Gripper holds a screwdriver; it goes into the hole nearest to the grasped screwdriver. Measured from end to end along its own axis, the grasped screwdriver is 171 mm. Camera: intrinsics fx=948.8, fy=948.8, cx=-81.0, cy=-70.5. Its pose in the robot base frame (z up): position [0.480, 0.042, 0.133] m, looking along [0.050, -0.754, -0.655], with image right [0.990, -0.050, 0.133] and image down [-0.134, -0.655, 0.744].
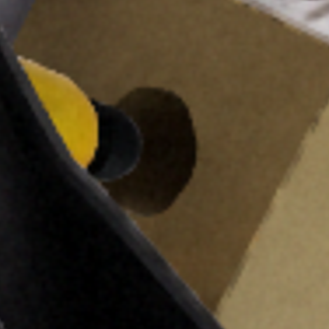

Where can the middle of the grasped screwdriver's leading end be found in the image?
(122, 146)

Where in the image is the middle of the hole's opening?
(144, 149)

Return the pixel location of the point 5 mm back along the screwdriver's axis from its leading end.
(101, 142)

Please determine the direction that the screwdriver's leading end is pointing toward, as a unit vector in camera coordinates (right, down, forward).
[0.80, 0.27, 0.54]

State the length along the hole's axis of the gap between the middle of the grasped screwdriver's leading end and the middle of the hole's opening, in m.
0.013 m

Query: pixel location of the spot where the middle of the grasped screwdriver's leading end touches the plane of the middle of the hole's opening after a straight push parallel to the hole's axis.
(175, 161)

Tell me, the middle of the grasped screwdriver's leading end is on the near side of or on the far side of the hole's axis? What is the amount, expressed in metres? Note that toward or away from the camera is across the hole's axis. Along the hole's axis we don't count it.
near side, 0.007 m

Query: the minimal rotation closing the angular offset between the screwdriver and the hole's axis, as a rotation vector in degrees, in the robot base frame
[-2, -2, -1]

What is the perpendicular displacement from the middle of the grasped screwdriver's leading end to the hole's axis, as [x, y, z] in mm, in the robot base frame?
[-3.4, -4.1, -5.0]

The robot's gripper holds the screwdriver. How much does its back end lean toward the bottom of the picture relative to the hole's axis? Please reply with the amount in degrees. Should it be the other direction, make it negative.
2.5

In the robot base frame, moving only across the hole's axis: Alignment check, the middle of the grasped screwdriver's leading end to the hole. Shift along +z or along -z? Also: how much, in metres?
-z, 0.005 m
